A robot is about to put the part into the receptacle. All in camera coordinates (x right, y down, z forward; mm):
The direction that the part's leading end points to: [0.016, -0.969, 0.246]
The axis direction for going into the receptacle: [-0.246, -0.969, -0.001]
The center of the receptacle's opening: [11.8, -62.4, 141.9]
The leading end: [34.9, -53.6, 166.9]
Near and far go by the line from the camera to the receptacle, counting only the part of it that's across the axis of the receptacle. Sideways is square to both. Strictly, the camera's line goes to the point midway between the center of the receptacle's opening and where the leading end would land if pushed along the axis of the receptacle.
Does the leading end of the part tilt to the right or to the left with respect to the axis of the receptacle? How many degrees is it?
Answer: Right, 10.9 deg
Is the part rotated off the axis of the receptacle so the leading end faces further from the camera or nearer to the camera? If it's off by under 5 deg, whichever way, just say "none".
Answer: Further
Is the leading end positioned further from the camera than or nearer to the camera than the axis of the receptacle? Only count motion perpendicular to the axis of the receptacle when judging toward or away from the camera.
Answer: Further
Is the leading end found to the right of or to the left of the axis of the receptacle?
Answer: Right
